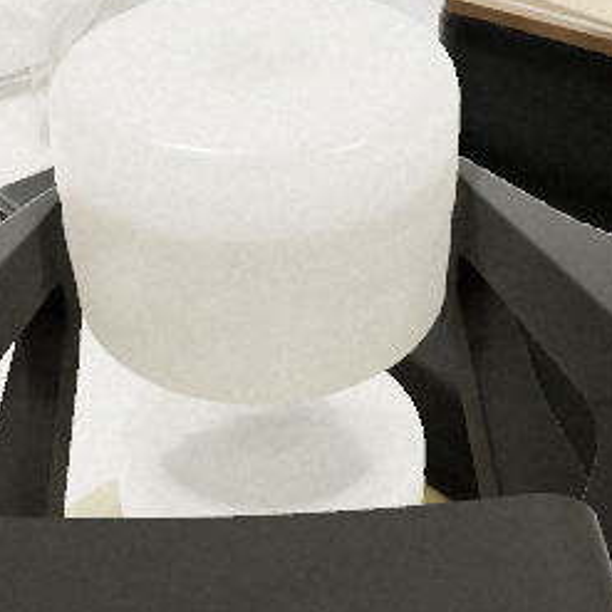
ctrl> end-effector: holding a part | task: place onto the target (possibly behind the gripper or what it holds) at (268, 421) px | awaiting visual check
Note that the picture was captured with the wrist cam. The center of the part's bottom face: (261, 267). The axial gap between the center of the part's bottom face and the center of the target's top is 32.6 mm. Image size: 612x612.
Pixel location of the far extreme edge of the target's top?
(264, 332)

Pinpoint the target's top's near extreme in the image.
(274, 533)

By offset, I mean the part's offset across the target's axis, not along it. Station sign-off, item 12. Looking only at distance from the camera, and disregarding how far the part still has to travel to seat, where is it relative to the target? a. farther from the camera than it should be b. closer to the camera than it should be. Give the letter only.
b

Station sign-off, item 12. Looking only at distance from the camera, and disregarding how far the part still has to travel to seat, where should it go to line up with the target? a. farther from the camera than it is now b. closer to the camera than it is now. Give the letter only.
a

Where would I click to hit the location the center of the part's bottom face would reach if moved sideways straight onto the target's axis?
(261, 258)

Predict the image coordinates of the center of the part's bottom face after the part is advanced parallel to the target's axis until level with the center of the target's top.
(269, 431)

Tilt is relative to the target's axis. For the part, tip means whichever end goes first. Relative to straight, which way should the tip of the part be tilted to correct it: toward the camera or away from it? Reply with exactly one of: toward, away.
toward

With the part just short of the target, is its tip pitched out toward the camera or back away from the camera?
Back away from the camera

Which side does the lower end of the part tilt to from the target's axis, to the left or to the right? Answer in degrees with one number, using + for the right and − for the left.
0

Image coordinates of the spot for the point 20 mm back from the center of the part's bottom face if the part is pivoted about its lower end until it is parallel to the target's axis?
(256, 144)

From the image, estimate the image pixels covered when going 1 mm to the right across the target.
6.0
